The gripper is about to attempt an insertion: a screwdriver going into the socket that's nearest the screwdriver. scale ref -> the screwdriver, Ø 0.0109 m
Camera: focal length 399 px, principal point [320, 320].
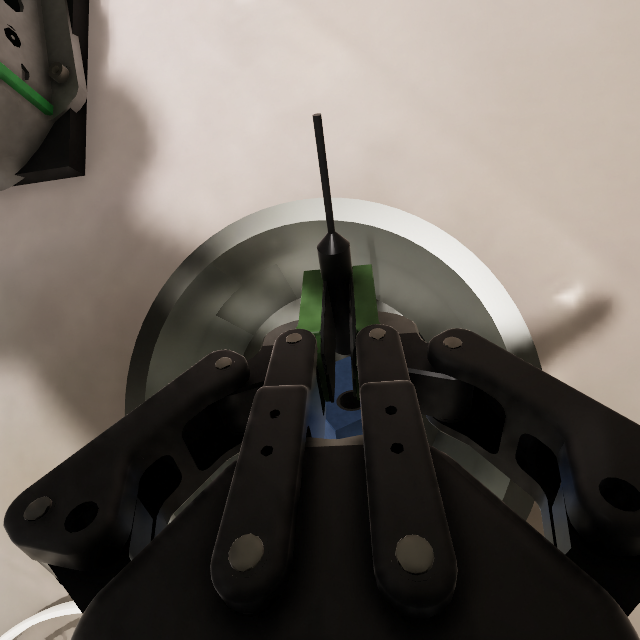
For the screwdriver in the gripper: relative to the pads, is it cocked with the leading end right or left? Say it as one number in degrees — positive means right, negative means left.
0
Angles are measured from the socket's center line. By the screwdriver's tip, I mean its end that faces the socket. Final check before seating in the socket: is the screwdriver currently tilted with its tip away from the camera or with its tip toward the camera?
It is tilted with its tip 15° away from the camera.
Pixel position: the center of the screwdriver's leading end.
[346, 350]
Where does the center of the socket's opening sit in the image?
[352, 400]
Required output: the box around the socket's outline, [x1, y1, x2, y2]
[339, 391, 366, 408]
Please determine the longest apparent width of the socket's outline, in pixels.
27 px
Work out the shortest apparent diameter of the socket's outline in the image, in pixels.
17 px
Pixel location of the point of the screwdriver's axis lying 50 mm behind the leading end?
[333, 245]
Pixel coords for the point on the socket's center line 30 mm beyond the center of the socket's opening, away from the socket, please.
[345, 341]
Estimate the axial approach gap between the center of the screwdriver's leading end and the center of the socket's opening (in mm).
26.2 mm
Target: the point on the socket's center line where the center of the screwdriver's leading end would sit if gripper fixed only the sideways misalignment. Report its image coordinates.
[346, 349]
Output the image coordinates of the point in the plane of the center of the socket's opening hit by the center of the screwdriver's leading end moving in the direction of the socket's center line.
[352, 400]
